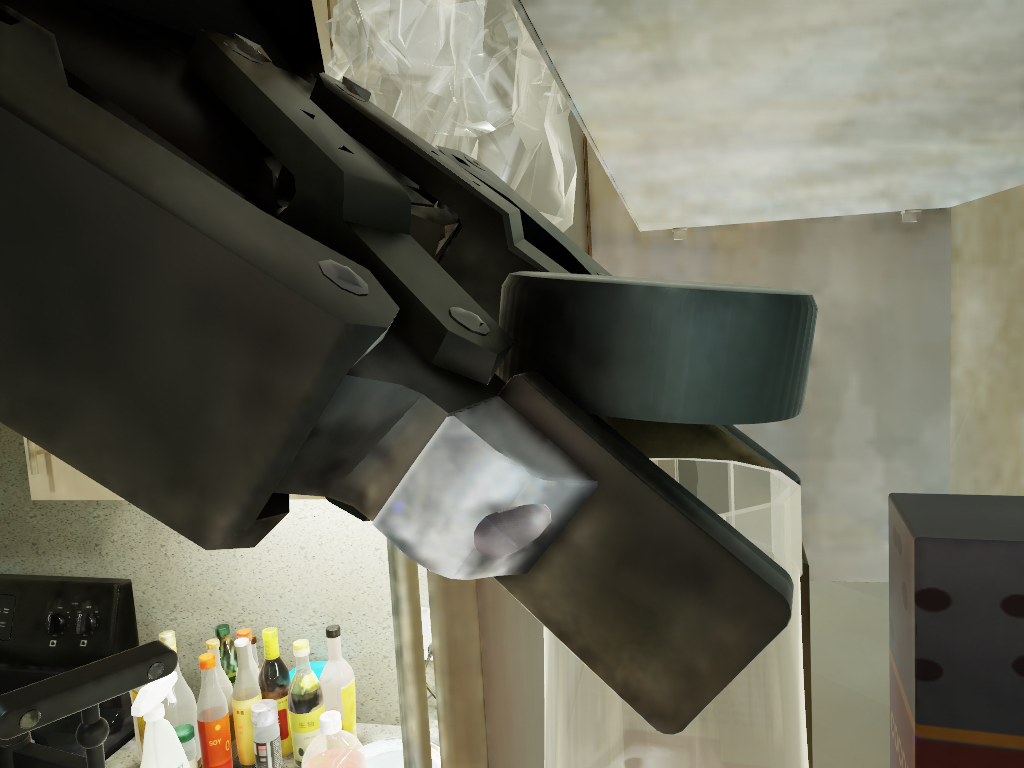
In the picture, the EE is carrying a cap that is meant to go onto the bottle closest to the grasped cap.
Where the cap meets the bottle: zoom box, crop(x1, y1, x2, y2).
crop(320, 140, 920, 740)
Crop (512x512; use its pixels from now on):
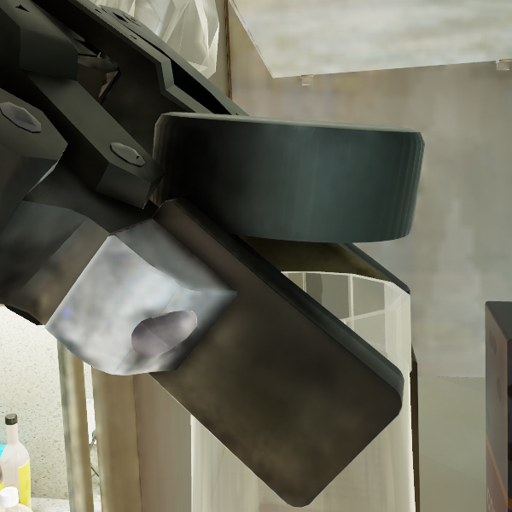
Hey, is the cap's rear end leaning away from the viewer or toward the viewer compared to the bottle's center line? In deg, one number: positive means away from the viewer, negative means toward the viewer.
-2.3
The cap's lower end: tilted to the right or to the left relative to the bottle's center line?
left
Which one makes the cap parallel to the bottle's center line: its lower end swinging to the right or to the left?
right
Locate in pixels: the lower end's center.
(275, 215)
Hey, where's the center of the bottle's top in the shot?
(293, 292)
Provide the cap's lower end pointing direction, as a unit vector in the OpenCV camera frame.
[-0.07, 0.98, 0.17]
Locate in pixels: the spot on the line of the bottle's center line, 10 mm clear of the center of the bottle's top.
(291, 232)
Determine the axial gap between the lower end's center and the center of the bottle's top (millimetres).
12.9 mm
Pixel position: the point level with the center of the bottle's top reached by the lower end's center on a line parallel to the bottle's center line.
(278, 293)
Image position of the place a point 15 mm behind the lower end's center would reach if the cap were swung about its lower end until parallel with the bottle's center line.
(272, 122)
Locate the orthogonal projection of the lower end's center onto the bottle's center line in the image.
(290, 215)
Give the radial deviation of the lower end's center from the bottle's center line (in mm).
2.4 mm
